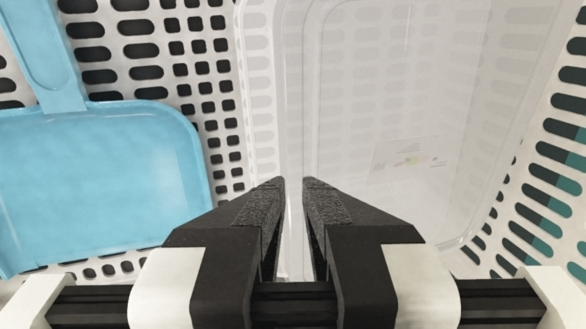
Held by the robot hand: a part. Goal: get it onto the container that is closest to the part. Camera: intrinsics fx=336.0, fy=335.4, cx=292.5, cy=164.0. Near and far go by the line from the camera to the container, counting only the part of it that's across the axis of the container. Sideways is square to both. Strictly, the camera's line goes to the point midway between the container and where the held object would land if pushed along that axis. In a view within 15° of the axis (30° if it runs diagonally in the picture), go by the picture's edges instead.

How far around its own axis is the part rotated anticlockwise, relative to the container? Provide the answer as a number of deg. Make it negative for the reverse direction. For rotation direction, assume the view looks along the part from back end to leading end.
2
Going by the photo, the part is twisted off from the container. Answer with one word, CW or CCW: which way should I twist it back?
CW
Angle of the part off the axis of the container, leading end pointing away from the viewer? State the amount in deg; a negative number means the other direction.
-8
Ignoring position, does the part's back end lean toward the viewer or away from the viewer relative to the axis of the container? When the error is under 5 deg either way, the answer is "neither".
Away
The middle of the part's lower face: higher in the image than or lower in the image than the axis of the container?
Higher
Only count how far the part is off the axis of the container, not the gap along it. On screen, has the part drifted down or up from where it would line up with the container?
Up
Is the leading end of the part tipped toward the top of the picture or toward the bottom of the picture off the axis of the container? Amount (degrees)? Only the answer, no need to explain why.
4 deg up
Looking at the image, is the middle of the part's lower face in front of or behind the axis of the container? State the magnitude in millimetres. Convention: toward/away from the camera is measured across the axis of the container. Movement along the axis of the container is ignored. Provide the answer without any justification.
10 mm behind
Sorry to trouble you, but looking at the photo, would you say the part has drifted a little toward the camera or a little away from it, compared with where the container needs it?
away
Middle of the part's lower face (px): [405, 149]
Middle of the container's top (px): [364, 145]
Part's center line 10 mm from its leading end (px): [416, 158]
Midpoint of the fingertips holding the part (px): [293, 187]
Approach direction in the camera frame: [-0.26, -0.44, 0.86]
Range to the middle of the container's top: 21.4 cm
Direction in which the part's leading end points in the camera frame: [-0.32, -0.55, 0.77]
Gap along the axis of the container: 20 mm
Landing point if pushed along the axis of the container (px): [388, 136]
